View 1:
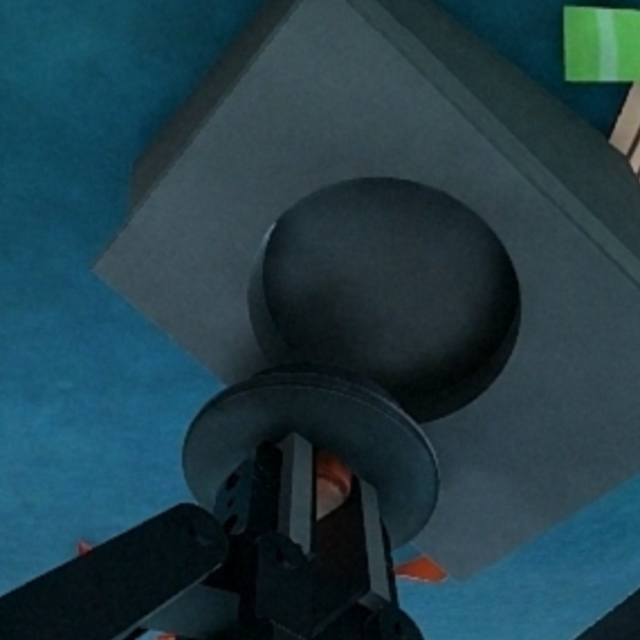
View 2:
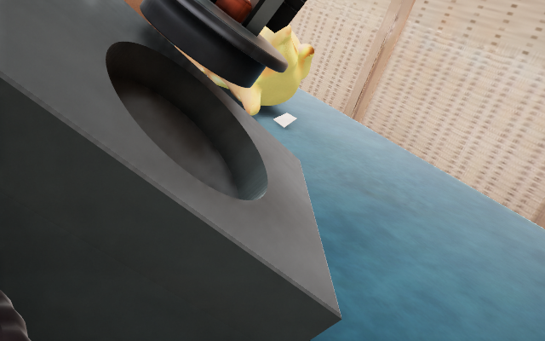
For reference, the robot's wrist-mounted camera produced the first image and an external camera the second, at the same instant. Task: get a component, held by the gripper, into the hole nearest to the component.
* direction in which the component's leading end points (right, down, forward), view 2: [-0.61, 0.74, 0.30]
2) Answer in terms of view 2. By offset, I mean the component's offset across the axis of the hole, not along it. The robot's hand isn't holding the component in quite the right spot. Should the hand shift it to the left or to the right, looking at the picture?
It should shift it to the right.
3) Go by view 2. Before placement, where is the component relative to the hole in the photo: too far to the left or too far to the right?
It's too far to the left.
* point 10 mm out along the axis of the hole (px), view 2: (218, 98)
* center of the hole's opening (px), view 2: (197, 118)
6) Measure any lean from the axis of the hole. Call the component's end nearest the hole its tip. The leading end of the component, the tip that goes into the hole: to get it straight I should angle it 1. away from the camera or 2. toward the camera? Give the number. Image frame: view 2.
1
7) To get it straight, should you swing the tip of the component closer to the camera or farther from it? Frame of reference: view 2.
farther
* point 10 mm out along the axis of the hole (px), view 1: (373, 329)
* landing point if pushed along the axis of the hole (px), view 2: (182, 65)
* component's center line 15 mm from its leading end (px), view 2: (221, 13)
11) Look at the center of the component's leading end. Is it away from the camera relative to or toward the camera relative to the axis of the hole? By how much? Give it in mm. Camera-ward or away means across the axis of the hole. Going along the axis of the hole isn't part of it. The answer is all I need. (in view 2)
away, 31 mm
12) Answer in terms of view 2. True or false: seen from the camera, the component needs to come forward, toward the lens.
True
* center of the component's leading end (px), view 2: (198, 47)
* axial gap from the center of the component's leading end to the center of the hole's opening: 9 mm
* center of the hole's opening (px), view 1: (379, 311)
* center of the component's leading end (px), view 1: (316, 437)
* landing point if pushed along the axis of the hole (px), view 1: (323, 417)
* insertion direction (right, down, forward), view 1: [0.22, -0.46, 0.86]
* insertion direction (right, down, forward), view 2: [-0.72, 0.62, 0.31]
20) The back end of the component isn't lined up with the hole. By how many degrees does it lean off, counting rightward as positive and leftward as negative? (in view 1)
+5°
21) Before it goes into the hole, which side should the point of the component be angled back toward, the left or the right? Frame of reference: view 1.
It should be angled back toward the right.
